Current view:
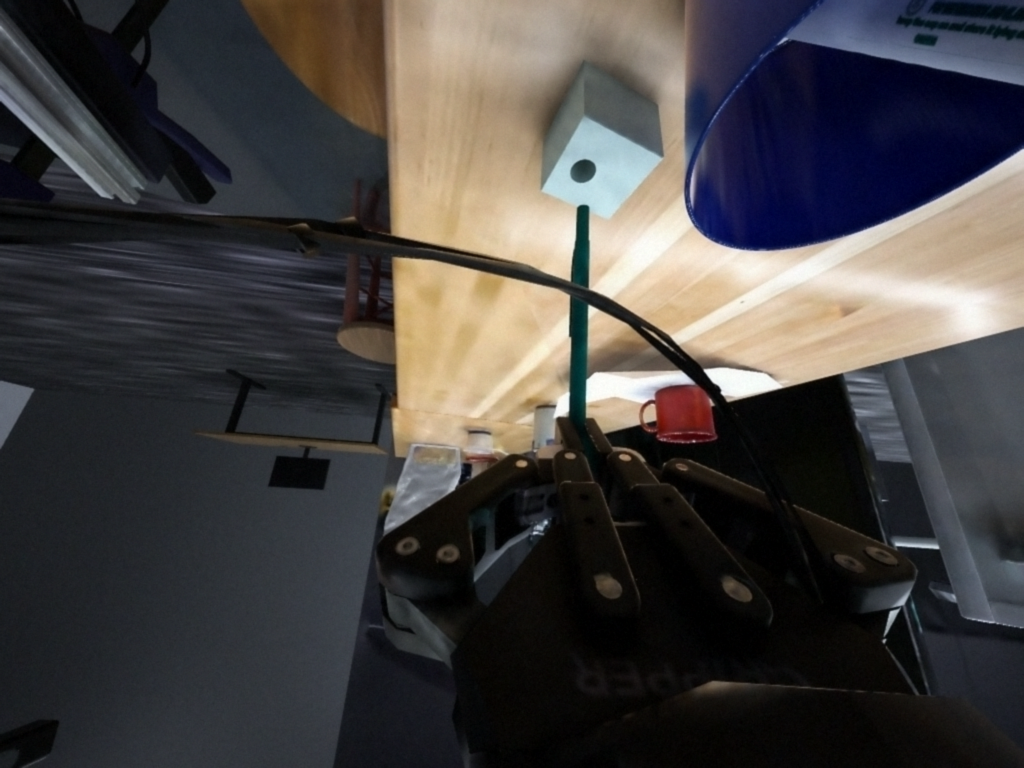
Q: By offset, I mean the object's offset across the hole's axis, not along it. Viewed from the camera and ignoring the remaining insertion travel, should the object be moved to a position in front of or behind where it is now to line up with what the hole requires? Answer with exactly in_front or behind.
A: in_front
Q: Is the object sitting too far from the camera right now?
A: Yes
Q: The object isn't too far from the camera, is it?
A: Yes, it is.
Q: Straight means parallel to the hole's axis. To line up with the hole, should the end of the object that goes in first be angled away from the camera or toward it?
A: away
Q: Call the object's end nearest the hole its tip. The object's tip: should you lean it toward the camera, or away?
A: away
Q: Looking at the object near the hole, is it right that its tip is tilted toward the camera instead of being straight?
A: Yes
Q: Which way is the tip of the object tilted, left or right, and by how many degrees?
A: Right, 2 degrees
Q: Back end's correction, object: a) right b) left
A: a
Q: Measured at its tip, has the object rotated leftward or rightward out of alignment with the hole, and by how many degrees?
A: Rightward, 2°
